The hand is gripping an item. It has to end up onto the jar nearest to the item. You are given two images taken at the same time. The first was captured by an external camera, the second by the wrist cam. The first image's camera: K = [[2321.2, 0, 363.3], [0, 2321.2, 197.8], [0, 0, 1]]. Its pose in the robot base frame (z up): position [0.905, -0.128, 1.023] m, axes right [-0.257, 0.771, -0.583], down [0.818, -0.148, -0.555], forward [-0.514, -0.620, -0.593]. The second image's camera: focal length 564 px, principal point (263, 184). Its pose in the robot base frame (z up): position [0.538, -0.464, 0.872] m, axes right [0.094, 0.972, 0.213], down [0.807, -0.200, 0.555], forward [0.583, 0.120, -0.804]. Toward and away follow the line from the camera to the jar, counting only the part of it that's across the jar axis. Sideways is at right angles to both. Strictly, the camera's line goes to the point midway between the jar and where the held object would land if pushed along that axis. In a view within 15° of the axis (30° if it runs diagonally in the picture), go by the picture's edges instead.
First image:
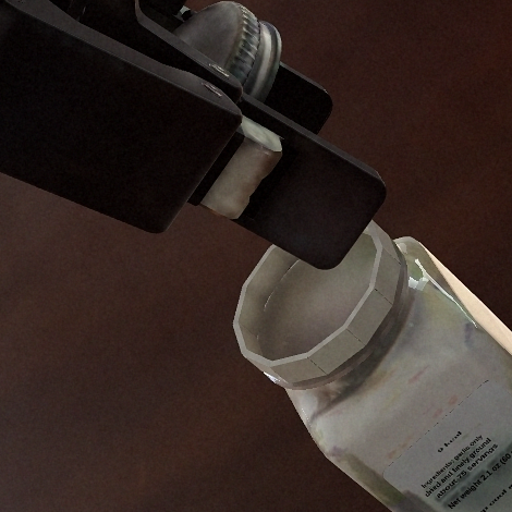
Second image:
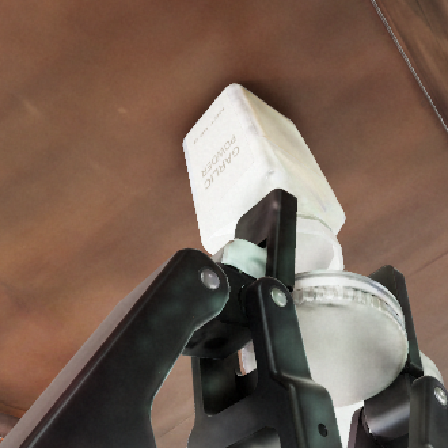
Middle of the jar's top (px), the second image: (290, 272)
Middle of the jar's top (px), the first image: (306, 286)
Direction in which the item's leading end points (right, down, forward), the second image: [-0.01, -0.54, 0.84]
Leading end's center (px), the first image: (207, 115)
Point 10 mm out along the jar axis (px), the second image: (298, 293)
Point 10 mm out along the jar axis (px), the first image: (276, 260)
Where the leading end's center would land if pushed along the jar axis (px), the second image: (285, 238)
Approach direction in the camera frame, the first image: [0.58, 0.56, 0.59]
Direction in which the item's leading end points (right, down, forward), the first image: [0.71, 0.56, 0.43]
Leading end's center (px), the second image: (321, 330)
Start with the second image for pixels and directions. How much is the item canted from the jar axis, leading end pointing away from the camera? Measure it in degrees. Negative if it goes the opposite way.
5
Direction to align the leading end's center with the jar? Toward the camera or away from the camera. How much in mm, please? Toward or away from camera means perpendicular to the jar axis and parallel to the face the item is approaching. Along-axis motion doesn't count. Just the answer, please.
Away, 15.8 mm
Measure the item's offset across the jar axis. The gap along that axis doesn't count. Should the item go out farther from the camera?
Yes
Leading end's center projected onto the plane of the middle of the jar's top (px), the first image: (324, 223)
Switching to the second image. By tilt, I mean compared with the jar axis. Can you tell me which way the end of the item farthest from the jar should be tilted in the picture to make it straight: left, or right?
Right
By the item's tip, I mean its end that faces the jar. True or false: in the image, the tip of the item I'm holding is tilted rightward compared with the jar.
True
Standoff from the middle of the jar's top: 39.4 mm
